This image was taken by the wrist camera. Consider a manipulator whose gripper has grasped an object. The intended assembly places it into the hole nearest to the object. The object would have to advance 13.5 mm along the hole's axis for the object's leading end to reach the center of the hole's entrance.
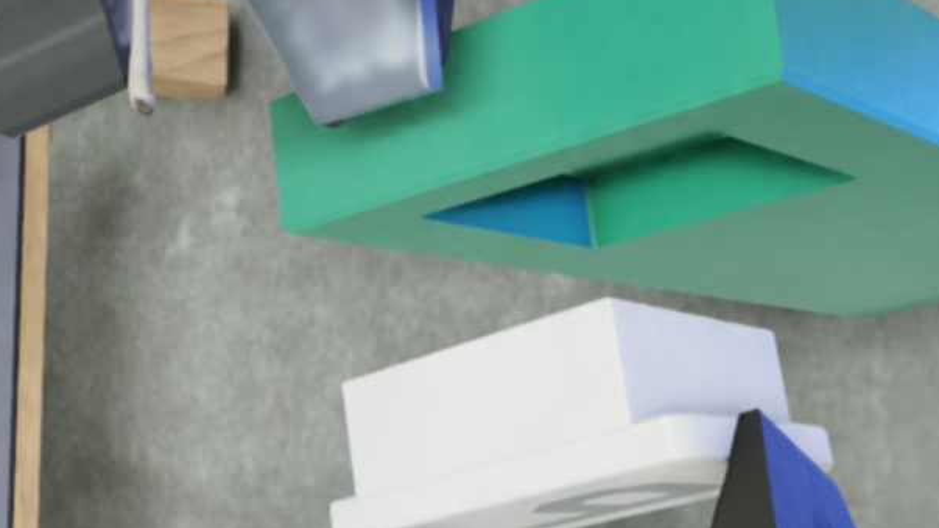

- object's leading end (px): (561, 355)
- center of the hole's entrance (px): (643, 197)
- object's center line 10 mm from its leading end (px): (583, 493)
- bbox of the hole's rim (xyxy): [418, 129, 859, 248]
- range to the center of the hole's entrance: 12.5 cm
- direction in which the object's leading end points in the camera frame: [-0.15, -0.96, 0.22]
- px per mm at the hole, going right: 12.5
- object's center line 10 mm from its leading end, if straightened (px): (578, 494)
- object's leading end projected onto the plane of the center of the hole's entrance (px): (538, 172)
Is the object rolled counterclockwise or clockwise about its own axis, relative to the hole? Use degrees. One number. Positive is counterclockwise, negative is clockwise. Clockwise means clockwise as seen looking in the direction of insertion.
0
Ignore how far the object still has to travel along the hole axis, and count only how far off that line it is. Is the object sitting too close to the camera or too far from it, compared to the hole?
Too close
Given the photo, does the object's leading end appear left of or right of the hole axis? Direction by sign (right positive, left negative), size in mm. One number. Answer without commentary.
-7.7
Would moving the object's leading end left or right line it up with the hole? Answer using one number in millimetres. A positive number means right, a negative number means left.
7.7
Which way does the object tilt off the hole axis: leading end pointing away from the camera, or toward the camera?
away
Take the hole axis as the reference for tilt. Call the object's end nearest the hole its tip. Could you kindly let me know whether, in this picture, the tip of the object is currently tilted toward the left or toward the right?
The tip is tilted toward the left.
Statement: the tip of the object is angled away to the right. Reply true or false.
false
